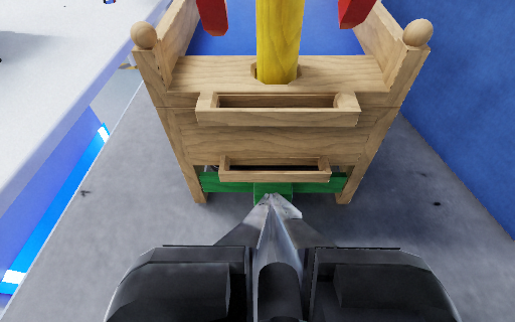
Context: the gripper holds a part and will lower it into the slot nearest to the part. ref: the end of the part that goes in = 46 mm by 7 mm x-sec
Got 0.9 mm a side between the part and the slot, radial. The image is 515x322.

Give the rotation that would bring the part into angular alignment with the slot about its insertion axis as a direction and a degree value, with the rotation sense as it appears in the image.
clockwise 5 deg
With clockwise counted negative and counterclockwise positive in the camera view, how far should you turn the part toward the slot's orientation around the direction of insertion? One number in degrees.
-5°
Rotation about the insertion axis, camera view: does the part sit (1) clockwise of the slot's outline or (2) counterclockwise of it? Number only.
2
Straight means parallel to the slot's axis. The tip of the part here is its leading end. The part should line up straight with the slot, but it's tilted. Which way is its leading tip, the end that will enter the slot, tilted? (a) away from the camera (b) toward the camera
a
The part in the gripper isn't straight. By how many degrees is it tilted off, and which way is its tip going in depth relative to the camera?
30°, tip away from the camera
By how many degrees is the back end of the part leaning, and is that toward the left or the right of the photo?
4°, toward the right.
